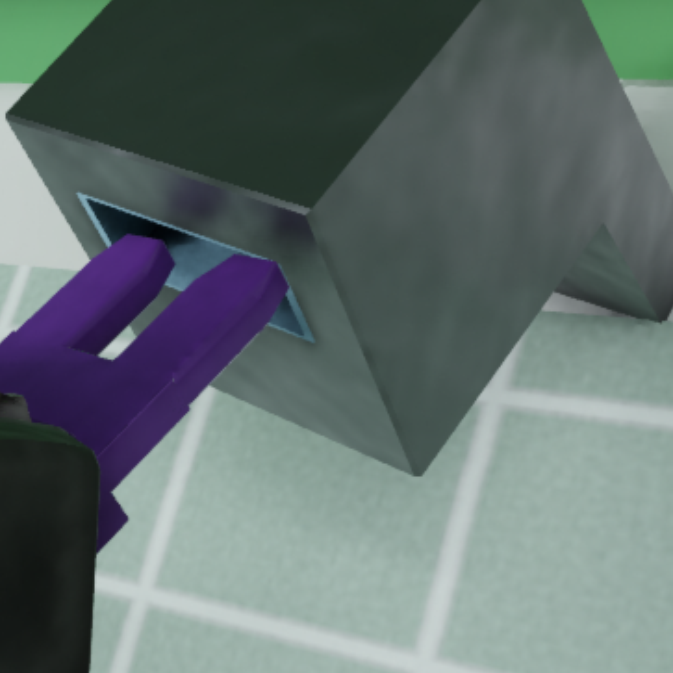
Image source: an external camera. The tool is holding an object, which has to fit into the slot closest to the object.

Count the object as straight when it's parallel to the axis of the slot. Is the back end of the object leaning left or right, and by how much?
Left, 5°
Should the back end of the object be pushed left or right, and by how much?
Right, 5°
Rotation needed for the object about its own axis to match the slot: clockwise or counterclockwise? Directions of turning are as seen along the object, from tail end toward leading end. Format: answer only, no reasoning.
Clockwise
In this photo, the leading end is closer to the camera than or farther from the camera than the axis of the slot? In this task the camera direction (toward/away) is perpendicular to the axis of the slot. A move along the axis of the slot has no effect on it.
Closer
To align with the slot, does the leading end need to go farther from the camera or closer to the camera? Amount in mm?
Farther, 9.7 mm
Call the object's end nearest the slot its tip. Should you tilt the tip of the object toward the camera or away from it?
toward
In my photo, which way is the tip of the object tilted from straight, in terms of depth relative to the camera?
Away from the camera
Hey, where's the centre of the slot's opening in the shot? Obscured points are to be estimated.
(191, 265)
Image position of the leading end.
(207, 256)
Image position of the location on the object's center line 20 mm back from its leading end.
(71, 391)
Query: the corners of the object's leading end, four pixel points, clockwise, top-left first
(126, 228), (282, 256), (299, 289), (143, 257)
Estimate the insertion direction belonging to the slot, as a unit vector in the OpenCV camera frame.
[0.60, -0.73, 0.31]
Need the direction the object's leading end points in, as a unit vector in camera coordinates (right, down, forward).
[0.66, -0.66, 0.36]
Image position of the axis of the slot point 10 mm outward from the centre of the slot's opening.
(134, 333)
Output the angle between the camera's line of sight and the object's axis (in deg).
64 degrees
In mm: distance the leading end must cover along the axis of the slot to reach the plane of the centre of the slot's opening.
2.2 mm
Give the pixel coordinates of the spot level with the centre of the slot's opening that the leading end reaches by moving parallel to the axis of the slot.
(220, 241)
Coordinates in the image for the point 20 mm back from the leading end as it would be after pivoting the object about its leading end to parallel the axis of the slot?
(83, 406)
